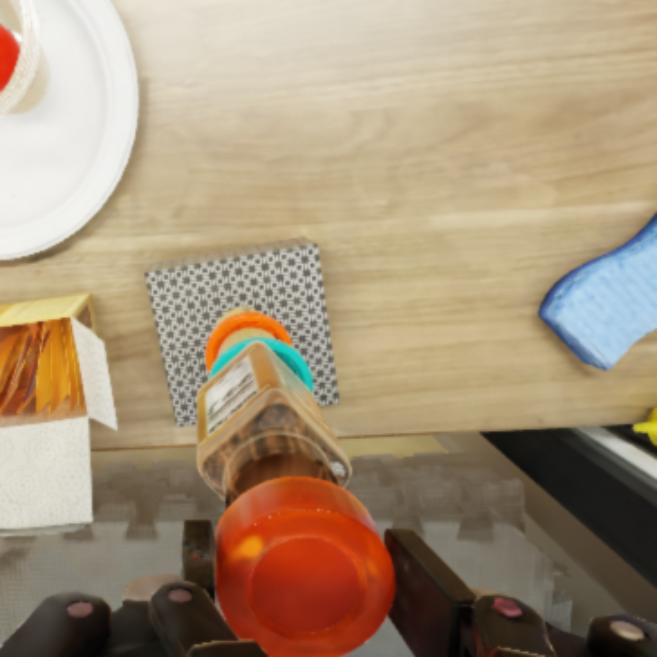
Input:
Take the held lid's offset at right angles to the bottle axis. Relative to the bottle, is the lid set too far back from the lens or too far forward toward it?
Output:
Too far forward toward the lens, 5 mm.
